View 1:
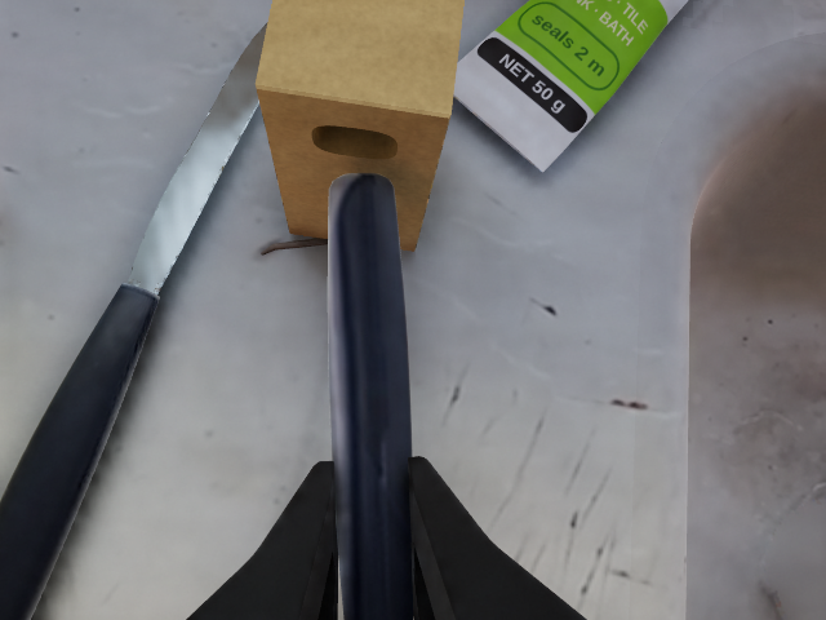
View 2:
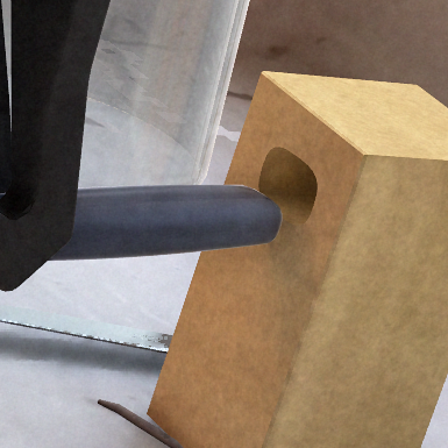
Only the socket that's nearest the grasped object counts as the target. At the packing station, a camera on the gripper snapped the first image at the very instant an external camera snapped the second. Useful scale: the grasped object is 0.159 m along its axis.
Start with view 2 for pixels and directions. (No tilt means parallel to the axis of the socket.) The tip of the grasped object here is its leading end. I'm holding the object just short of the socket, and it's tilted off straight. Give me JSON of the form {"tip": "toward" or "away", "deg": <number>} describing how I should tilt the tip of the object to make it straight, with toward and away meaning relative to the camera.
{"tip": "toward", "deg": 9}
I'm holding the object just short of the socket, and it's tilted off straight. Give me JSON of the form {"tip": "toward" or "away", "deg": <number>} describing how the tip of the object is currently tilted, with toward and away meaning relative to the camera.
{"tip": "away", "deg": 9}
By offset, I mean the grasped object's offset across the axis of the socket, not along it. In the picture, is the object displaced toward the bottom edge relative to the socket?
Yes
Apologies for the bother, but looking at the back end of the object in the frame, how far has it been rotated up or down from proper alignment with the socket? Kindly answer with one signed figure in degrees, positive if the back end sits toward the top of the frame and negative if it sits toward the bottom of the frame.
-5°
